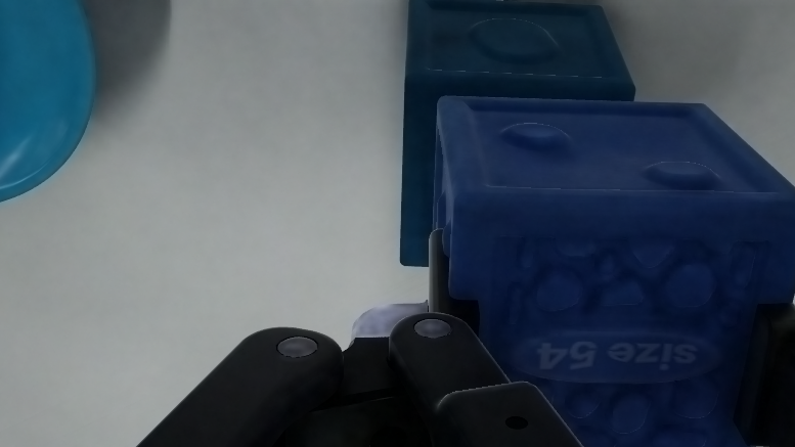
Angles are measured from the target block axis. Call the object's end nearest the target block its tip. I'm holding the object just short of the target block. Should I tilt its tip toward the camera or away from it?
Toward the camera.
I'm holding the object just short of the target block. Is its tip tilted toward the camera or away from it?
Away from the camera.
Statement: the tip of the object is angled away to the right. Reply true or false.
false
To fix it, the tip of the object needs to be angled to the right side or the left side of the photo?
It needs to be angled to the right side.
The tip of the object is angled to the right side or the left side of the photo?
It is angled to the left side.
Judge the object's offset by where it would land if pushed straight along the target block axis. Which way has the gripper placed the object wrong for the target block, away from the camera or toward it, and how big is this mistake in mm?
Toward the camera, 9.7 mm.
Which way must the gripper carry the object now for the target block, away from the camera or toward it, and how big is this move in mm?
Away from the camera, 9.7 mm.
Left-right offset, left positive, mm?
-9.2 mm
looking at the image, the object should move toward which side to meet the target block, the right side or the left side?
the left side
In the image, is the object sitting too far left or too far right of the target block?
Right
